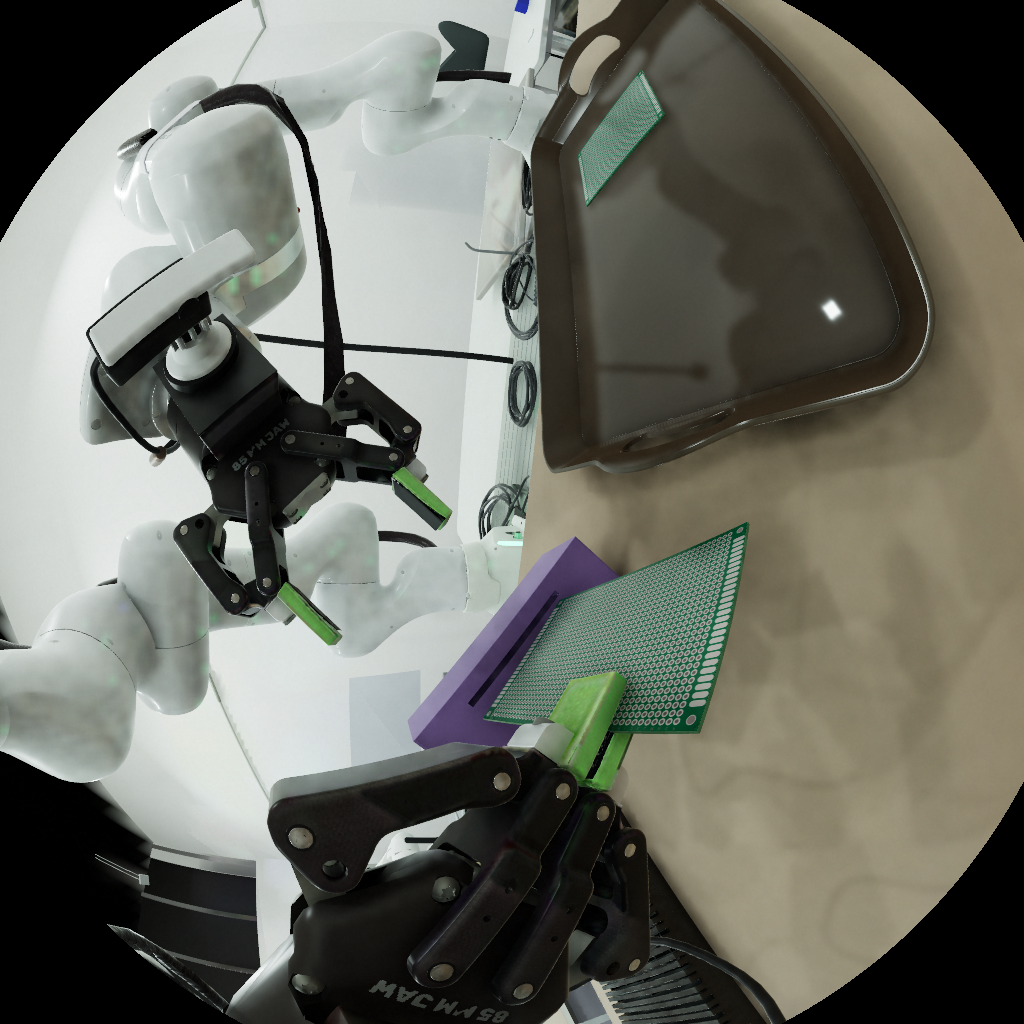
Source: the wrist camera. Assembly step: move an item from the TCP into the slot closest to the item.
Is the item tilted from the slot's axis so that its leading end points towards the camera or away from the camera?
towards

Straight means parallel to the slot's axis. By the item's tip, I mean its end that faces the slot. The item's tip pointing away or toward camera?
toward

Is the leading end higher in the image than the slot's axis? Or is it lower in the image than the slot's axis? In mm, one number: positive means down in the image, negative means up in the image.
+4.5

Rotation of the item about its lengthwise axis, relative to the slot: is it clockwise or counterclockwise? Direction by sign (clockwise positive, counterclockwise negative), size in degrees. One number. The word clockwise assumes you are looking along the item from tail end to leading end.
0

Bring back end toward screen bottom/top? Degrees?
Toward screen bottom, 7°

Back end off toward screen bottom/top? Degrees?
Toward screen top, 7°

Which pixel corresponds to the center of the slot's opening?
[515, 647]

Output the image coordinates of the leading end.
[525, 656]

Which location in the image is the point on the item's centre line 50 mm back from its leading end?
[587, 645]

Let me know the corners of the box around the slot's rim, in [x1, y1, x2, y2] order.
[467, 589, 559, 707]

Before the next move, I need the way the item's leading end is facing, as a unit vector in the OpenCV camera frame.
[-0.48, 0.39, 0.79]

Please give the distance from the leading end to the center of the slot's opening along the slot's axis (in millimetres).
15.6 mm

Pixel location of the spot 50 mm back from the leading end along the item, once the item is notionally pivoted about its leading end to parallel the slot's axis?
[567, 659]

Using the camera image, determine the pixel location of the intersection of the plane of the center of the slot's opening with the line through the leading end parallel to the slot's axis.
[516, 655]
